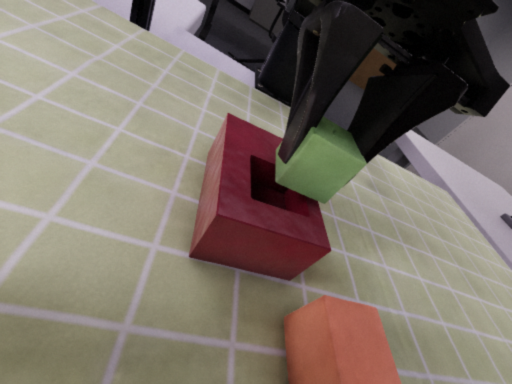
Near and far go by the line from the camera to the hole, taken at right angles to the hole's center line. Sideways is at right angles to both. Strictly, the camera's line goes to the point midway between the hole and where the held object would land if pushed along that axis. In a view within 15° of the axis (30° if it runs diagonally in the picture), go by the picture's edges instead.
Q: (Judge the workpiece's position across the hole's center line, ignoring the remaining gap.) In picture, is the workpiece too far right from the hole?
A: Yes
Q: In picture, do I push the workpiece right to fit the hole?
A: No
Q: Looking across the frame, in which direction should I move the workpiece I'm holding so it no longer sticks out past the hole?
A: To the left.
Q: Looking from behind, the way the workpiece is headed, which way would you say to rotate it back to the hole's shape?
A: Counterclockwise.
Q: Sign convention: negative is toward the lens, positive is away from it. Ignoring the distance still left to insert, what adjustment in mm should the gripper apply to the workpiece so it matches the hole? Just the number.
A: -15.7
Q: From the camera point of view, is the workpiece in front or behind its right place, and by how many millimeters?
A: Behind, 15.7 mm
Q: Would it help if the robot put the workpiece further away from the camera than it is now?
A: No
